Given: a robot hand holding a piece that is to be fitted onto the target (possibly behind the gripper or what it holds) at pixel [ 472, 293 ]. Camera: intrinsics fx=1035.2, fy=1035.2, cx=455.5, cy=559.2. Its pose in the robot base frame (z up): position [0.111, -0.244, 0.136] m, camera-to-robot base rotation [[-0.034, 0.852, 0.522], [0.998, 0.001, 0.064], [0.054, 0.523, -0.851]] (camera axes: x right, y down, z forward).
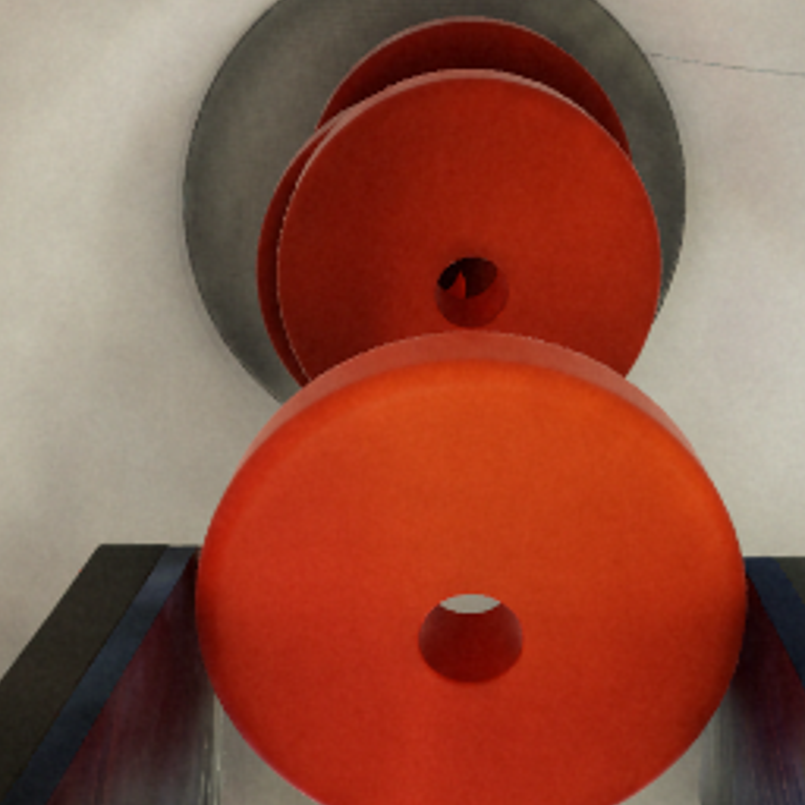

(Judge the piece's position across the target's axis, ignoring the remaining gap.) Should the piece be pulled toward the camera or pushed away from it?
pulled

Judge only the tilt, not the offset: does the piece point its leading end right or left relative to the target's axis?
right

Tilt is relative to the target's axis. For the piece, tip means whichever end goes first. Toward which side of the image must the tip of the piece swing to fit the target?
Left

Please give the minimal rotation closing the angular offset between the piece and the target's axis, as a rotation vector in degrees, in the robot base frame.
[-3, 5, 0]

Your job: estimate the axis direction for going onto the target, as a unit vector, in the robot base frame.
[0.00, 0.00, -1.00]

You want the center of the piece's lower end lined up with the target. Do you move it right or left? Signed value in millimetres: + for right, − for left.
4.0

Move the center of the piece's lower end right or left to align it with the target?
right

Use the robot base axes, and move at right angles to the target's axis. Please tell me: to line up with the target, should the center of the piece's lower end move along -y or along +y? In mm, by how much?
+y, 1.8 mm

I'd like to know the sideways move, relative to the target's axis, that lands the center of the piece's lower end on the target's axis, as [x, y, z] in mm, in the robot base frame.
[-11.4, 1.8, 0.0]

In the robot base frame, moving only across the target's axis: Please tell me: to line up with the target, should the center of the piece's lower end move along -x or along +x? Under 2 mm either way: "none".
-x
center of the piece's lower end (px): (469, 571)
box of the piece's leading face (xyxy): [220, 327, 718, 768]
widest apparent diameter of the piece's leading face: 498 px
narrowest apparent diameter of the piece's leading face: 440 px
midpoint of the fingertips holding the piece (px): (467, 667)
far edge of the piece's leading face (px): (503, 767)
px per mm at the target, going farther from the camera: 10.3
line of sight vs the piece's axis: 28°
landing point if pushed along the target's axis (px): (449, 404)
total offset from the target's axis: 11.5 mm
